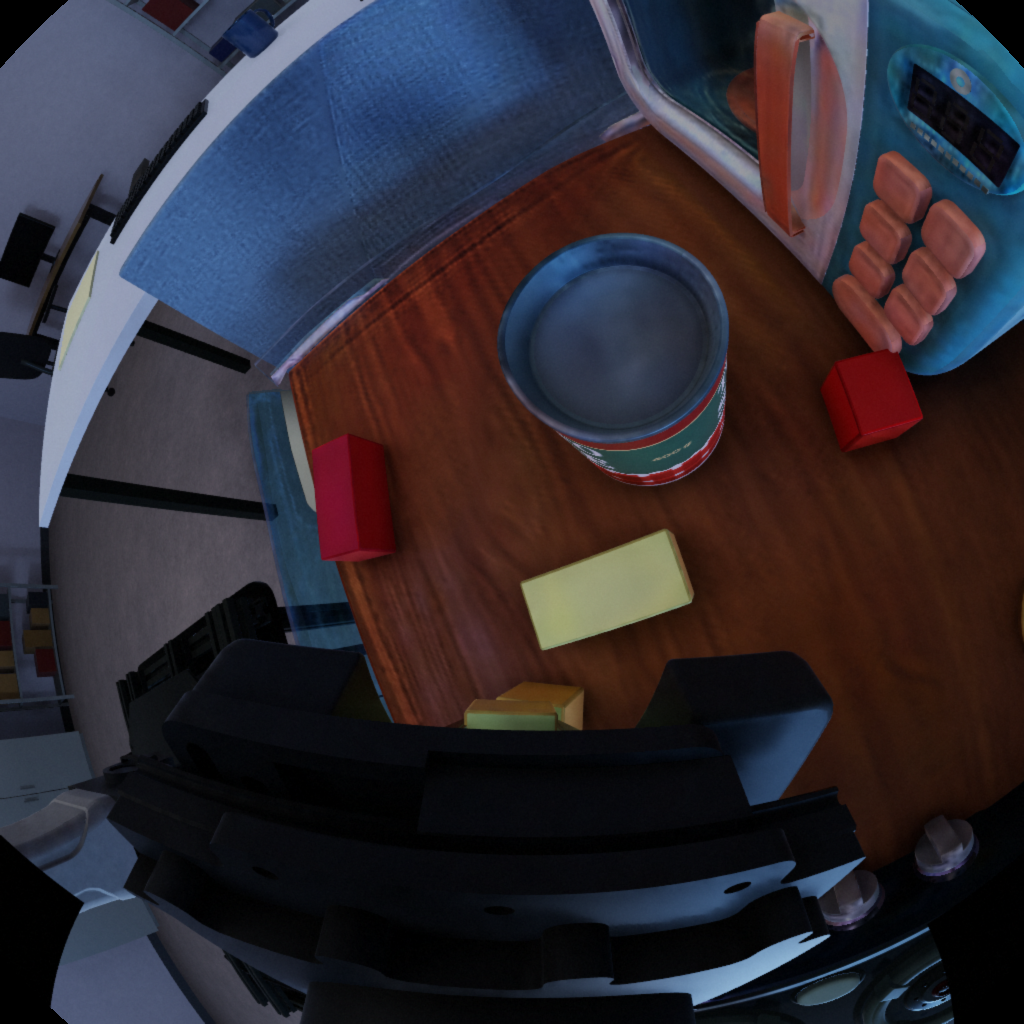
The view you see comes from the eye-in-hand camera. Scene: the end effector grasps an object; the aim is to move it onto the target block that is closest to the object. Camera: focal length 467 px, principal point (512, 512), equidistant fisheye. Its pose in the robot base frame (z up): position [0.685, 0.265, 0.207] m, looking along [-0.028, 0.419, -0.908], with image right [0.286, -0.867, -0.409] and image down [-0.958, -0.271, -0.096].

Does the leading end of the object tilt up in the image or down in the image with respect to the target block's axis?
Down
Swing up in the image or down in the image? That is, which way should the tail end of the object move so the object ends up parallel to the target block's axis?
Down
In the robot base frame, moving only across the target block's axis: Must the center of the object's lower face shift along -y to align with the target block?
Yes
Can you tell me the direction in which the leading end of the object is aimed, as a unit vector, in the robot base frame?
[-0.27, 0.33, -0.90]
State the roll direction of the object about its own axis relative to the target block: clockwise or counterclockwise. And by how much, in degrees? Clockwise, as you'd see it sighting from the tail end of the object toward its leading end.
Counterclockwise, 1.4°
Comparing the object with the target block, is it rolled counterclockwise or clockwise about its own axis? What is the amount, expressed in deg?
Counterclockwise, 1.4°
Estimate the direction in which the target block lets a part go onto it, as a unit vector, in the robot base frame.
[0.00, 0.00, -1.00]
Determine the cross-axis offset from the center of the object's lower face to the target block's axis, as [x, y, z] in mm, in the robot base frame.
[-4.0, -1.1, 0.0]
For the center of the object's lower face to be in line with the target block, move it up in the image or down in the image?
Down
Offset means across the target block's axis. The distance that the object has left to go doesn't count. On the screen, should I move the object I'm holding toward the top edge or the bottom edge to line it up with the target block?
bottom
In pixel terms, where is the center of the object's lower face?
(512, 739)
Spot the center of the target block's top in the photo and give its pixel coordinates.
(528, 734)
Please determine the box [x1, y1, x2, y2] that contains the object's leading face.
[472, 698, 552, 777]
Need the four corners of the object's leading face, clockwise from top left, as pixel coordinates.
(473, 698), (552, 700), (550, 777), (472, 775)
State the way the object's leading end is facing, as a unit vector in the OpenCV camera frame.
[0.00, 0.26, 0.97]
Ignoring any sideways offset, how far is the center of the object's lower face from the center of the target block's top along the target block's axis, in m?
0.0163 m
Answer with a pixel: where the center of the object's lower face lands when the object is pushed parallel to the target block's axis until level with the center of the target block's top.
(528, 725)
